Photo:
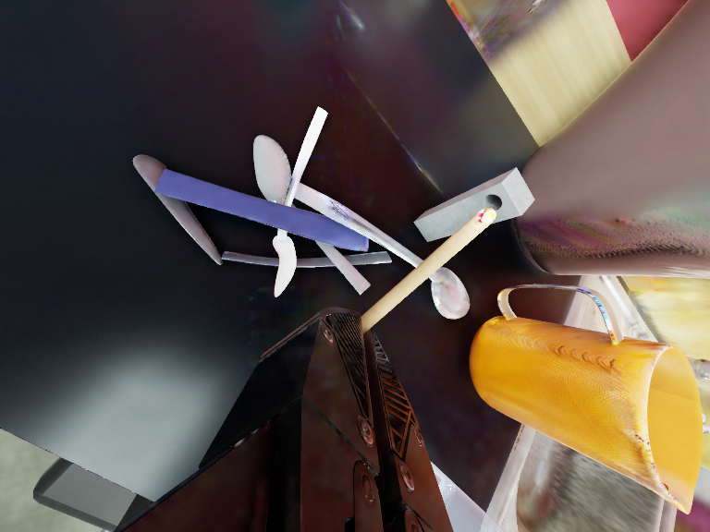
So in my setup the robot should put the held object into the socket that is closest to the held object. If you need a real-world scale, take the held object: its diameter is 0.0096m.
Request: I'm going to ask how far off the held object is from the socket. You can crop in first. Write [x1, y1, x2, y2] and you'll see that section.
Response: [420, 180, 520, 280]
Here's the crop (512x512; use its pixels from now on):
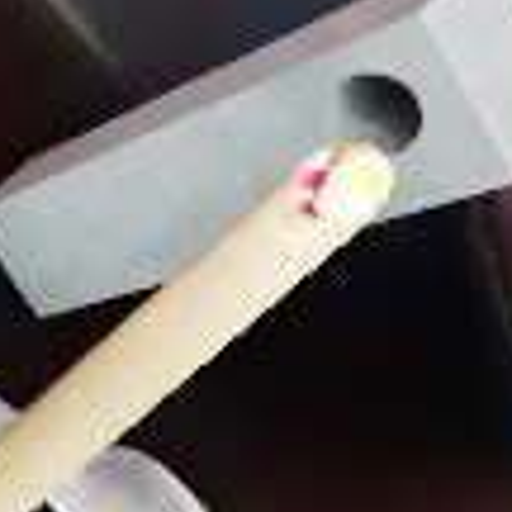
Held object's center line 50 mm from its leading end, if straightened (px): (113, 433)
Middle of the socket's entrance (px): (371, 115)
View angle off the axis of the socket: 38°
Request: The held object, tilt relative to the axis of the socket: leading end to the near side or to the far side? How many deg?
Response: Near side, 11°
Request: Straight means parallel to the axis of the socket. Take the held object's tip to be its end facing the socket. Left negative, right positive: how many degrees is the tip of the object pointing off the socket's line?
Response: 4°
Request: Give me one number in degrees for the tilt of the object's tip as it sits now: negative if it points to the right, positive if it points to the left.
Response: -4°
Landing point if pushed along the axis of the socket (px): (397, 132)
